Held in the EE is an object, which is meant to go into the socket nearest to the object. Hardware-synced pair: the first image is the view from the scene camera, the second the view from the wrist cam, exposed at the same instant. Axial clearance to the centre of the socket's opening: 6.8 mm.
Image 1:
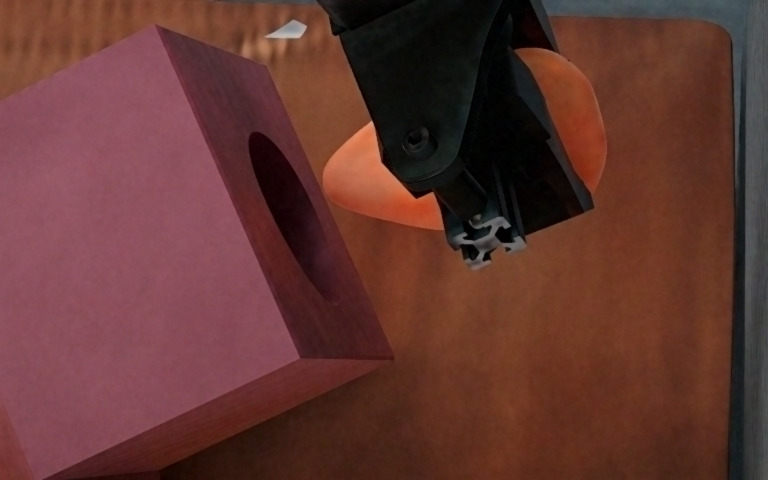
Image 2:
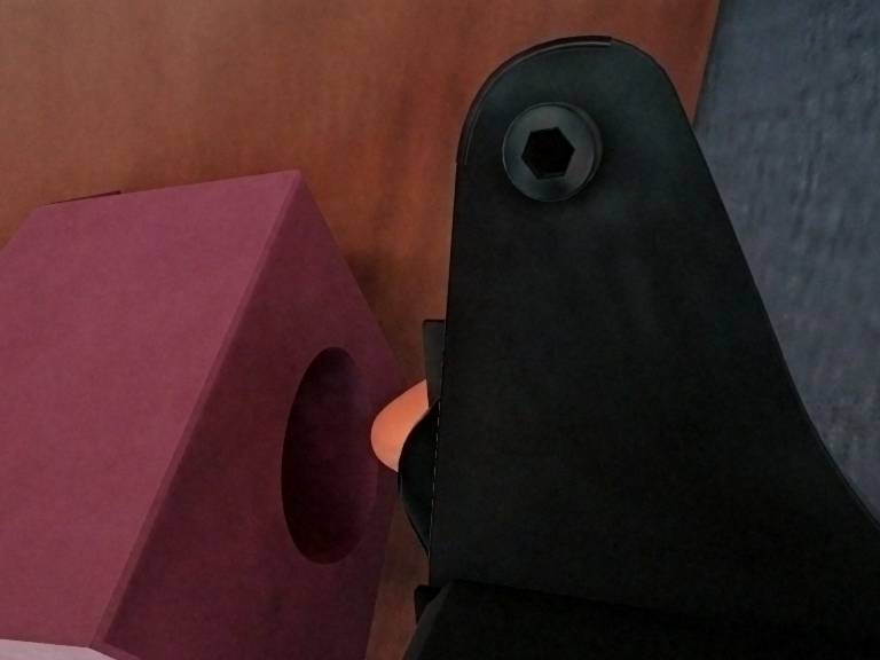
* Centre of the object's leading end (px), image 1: [323, 185]
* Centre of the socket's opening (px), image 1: [295, 215]
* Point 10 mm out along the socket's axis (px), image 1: [343, 192]
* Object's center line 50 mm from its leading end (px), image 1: [587, 121]
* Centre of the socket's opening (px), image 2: [337, 456]
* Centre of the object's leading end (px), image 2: [371, 438]
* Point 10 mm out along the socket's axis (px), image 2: [394, 456]
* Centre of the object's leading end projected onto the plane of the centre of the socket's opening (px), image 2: [332, 439]
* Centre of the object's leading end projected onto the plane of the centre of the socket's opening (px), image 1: [291, 201]
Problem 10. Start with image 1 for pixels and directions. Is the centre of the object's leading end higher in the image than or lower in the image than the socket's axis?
Higher
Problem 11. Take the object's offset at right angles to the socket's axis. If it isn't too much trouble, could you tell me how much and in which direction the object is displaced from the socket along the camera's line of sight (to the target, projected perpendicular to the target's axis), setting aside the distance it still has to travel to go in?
2.0 mm away from the camera
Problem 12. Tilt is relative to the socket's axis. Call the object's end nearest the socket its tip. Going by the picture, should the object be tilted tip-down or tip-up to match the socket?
tip-down
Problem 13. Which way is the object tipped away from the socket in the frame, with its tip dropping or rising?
rising
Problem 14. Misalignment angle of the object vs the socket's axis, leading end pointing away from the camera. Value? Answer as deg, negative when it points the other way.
-10
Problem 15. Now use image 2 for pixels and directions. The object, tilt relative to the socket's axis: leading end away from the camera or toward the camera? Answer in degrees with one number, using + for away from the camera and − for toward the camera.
-15
